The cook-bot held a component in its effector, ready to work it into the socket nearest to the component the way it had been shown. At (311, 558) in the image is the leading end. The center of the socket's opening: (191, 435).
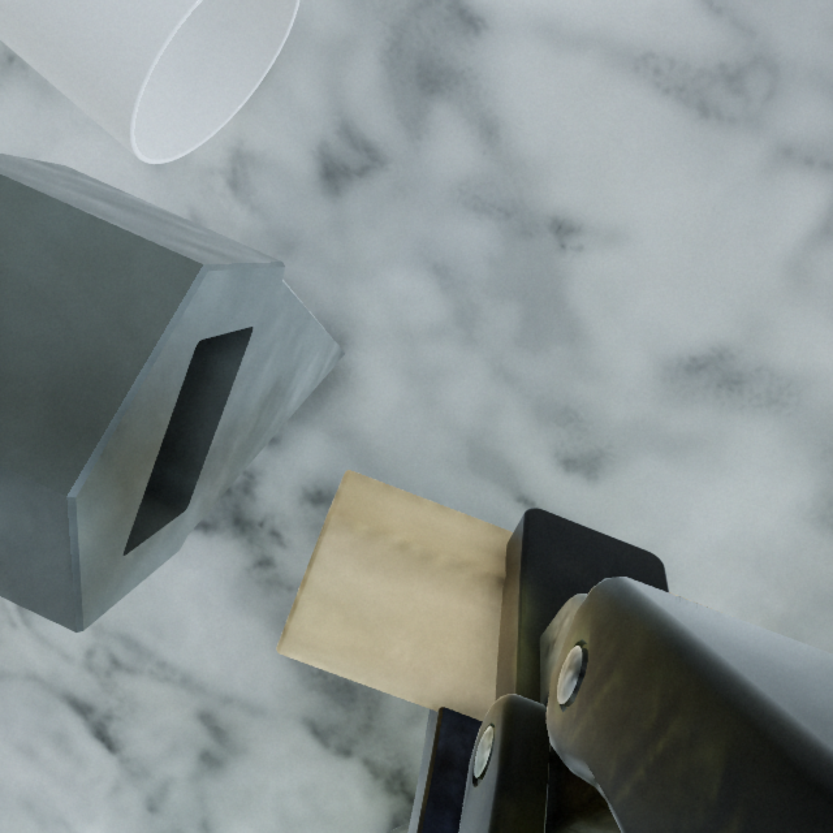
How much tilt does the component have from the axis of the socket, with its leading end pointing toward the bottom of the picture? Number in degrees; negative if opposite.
4

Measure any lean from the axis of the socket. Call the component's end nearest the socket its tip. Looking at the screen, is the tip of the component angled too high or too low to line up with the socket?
Too low

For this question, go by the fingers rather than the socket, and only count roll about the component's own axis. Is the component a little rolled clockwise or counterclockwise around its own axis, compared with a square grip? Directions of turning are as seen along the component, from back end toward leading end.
clockwise

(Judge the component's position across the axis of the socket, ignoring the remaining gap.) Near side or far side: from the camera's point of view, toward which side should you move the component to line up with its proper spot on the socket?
Near side

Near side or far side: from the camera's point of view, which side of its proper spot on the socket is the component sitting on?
Far side

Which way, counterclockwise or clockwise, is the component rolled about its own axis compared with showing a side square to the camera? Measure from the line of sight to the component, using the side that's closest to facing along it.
counterclockwise

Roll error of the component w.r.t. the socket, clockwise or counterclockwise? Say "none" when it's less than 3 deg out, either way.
counterclockwise

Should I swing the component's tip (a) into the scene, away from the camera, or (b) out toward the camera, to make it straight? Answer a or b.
a

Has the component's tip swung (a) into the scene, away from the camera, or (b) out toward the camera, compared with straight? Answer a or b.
b

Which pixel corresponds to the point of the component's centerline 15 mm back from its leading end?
(406, 594)

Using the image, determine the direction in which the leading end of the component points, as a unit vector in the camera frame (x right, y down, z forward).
[-0.93, -0.36, -0.05]

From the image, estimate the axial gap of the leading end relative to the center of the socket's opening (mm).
17

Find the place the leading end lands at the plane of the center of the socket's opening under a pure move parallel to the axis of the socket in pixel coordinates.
(203, 508)
